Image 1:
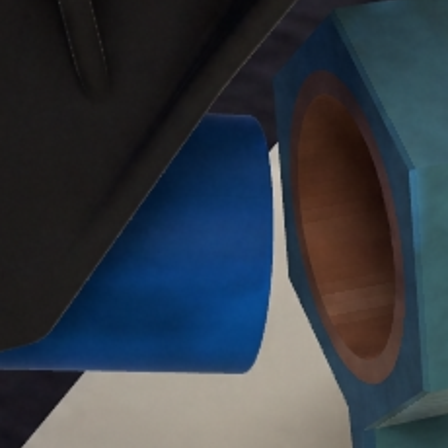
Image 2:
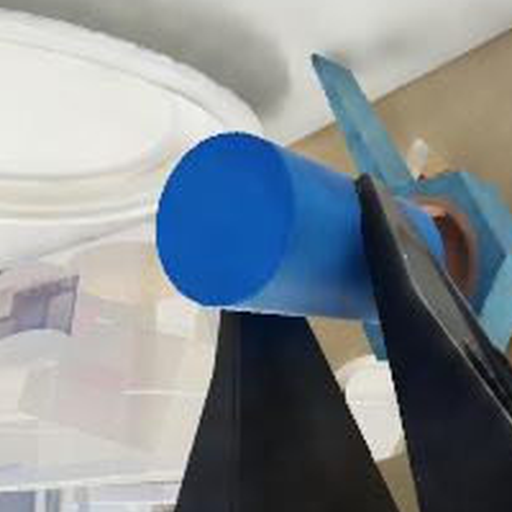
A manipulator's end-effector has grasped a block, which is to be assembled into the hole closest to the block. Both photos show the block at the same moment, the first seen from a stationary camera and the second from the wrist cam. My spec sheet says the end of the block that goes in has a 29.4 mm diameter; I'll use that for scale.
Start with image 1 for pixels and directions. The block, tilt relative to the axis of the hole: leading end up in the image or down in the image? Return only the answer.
Down

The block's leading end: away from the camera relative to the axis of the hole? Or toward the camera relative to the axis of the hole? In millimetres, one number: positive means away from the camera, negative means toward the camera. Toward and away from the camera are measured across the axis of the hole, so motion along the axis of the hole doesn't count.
0.0

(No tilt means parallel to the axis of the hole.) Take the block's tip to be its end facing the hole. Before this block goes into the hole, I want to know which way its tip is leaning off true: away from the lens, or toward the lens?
Toward the lens
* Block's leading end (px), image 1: [249, 244]
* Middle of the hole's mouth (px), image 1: [344, 227]
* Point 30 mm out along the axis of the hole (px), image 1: [94, 273]
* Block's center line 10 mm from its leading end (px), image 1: [162, 242]
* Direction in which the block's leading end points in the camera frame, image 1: [0.97, 0.03, 0.26]
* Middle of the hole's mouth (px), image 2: [416, 267]
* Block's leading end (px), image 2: [386, 260]
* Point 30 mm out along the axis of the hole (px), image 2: [331, 247]
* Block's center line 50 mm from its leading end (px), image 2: [257, 227]
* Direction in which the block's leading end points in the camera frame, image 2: [0.45, 0.12, 0.88]
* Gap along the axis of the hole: 11.6 mm
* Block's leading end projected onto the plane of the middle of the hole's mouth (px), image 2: [416, 267]
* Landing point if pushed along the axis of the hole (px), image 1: [344, 227]
